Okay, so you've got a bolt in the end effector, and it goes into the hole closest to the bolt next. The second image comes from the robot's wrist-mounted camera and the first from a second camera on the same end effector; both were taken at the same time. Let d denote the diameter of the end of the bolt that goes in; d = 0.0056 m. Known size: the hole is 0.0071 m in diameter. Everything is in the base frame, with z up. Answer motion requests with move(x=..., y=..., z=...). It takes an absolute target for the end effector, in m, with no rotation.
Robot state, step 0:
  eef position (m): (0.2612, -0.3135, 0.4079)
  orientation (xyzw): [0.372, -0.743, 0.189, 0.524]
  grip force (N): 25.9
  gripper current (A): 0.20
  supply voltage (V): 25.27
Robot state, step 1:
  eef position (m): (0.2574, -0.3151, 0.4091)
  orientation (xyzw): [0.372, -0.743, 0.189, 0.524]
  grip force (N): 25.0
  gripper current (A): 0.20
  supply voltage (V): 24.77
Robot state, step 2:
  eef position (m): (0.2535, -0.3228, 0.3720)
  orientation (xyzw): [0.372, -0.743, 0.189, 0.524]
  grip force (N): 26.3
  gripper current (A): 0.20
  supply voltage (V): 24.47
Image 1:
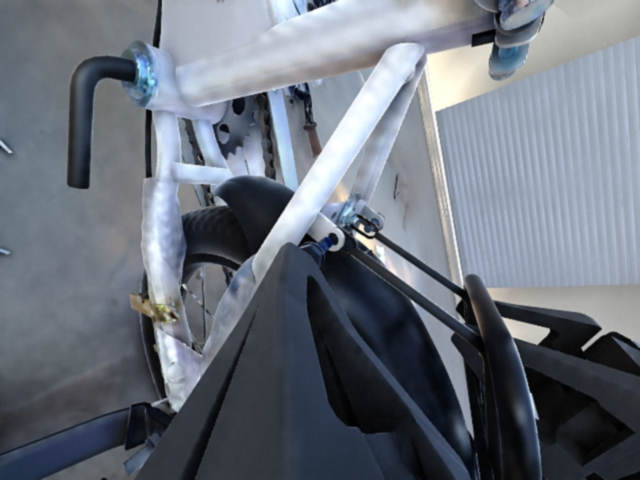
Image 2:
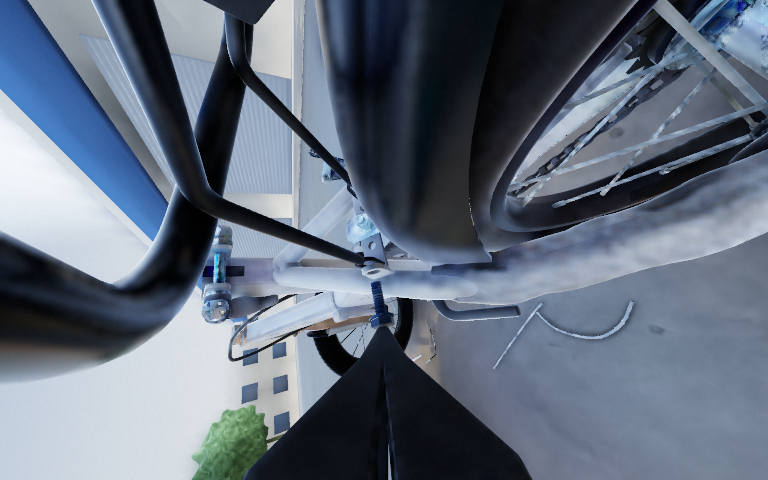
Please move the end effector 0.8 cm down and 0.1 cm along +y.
move(x=0.2535, y=-0.3218, z=0.3640)
